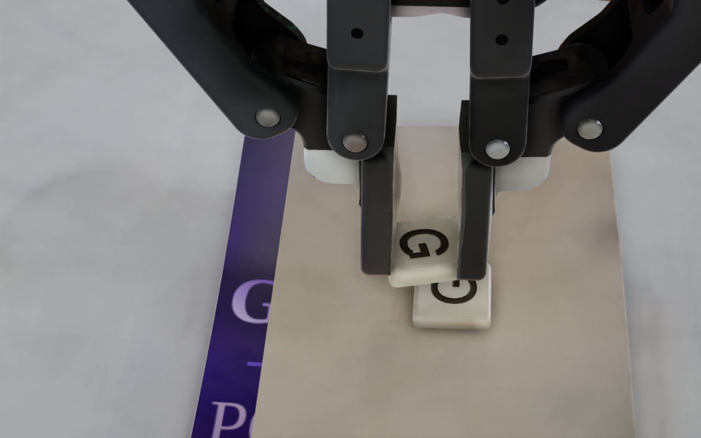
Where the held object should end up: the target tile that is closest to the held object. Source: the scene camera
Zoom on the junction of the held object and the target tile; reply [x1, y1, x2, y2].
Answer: [270, 160, 480, 370]
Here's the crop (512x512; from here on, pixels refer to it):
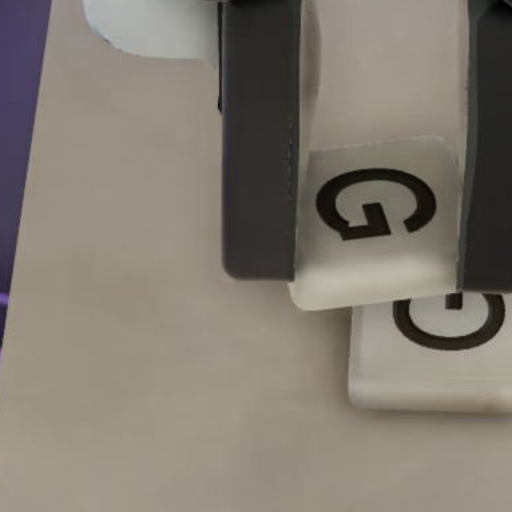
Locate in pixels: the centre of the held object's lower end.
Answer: x=372, y=239
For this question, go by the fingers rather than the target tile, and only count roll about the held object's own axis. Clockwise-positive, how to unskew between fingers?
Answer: +14.3°
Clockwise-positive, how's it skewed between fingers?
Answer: -14.3°
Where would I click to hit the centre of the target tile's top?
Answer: x=445, y=313
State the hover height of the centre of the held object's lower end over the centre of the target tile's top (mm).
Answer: 14.7 mm
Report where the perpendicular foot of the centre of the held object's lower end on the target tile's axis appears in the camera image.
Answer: x=447, y=221
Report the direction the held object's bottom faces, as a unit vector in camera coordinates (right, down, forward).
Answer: [0.01, 0.79, 0.62]
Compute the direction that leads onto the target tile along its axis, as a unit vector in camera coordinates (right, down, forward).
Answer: [0.05, 0.67, 0.74]
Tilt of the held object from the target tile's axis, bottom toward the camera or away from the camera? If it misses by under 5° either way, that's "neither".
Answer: toward
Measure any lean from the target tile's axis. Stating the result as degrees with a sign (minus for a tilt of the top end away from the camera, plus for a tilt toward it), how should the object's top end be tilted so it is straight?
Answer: +9.9°
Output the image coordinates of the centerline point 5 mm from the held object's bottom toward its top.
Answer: x=373, y=200
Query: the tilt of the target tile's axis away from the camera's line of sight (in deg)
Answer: 38.7°
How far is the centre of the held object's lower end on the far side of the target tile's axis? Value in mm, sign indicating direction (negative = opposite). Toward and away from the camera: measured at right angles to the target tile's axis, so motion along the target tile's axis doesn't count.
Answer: -2.5
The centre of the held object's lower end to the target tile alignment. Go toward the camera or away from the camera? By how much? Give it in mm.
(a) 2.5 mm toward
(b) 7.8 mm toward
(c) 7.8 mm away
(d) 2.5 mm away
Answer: d
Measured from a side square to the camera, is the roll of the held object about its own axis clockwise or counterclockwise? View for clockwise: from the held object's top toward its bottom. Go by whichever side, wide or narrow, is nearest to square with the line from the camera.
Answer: counterclockwise
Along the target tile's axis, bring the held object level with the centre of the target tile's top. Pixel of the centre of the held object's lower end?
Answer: x=372, y=331
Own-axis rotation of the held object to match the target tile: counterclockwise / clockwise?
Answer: clockwise
